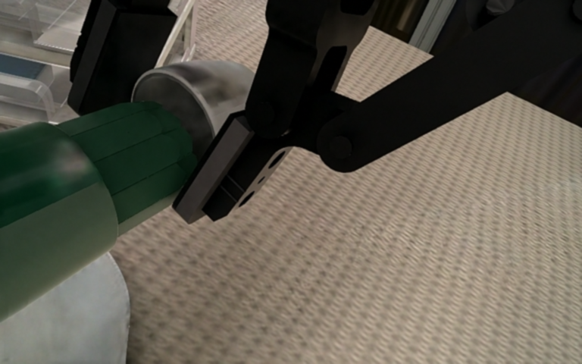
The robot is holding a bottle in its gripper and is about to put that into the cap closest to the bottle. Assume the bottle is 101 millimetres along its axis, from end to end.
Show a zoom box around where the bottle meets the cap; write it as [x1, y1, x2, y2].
[0, 30, 320, 350]
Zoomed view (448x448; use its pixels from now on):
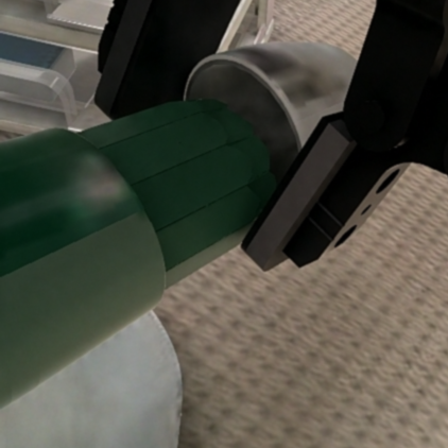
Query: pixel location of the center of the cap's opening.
[241, 142]
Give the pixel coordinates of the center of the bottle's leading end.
[228, 163]
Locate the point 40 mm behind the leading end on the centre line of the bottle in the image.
[52, 245]
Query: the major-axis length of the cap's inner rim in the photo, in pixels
158 px
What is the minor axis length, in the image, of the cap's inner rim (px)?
95 px
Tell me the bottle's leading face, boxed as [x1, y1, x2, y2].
[181, 97, 278, 224]
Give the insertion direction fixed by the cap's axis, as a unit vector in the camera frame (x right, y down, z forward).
[0.54, -0.41, 0.73]
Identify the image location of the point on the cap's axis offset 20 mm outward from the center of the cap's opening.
[166, 175]
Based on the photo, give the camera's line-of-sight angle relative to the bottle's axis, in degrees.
54.8°
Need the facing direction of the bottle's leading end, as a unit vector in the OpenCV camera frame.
[0.54, -0.41, 0.73]
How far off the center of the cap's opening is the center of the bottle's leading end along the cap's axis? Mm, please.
3.5 mm
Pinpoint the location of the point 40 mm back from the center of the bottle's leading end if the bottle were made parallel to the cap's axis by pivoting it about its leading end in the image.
[52, 245]
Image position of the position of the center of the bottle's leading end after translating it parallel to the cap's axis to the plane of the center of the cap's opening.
[239, 158]
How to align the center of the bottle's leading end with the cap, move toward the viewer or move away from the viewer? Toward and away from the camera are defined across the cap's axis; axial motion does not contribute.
toward
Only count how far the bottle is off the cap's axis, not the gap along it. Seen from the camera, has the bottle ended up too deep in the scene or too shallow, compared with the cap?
Too deep
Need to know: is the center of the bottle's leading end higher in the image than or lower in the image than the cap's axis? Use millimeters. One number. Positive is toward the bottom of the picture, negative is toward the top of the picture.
3.0
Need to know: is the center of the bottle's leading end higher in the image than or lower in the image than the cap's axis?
lower
